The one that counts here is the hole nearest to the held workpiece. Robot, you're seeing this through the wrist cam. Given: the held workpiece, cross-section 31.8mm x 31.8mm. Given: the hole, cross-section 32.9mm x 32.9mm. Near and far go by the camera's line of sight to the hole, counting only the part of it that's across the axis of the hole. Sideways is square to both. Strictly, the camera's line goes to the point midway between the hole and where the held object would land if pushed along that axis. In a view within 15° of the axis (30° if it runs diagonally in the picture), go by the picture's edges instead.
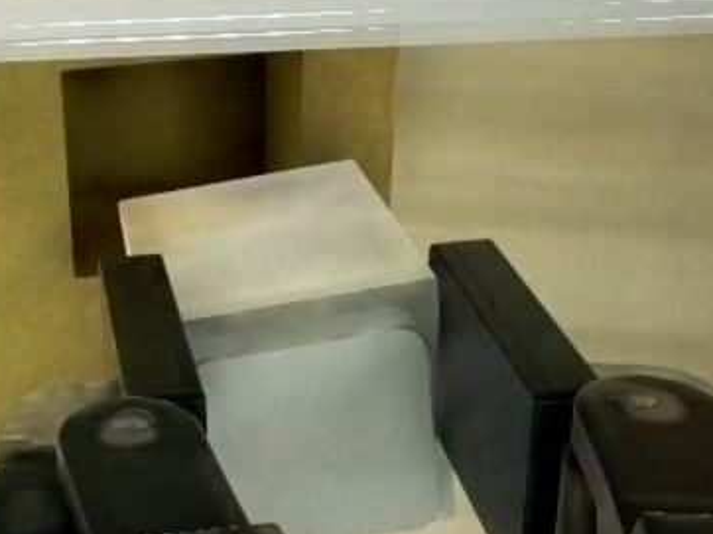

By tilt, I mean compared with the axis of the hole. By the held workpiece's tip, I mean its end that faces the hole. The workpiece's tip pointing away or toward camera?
away
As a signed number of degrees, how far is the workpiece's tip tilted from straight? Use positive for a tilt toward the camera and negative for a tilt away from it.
-6°
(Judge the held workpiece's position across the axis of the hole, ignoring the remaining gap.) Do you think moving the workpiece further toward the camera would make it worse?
No
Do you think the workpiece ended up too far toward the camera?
No
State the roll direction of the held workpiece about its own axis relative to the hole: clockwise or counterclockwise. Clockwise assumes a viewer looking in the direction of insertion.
counterclockwise
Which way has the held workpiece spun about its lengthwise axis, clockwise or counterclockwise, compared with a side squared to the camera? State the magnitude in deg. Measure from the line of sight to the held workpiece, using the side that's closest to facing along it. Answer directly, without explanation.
clockwise, 13 degrees
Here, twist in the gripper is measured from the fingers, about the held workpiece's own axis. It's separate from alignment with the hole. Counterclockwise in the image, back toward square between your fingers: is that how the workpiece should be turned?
No
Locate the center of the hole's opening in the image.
(183, 168)
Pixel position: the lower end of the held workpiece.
(249, 284)
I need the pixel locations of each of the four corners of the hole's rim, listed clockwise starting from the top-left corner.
(60, 70), (303, 48), (298, 259), (74, 278)
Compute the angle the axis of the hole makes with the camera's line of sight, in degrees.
27 degrees
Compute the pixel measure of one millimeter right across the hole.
7.2
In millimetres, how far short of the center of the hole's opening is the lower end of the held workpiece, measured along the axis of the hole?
11.6 mm
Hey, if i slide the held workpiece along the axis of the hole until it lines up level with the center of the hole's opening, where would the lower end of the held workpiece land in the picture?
(234, 244)
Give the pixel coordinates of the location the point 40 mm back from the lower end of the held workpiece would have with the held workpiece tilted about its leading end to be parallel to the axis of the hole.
(311, 464)
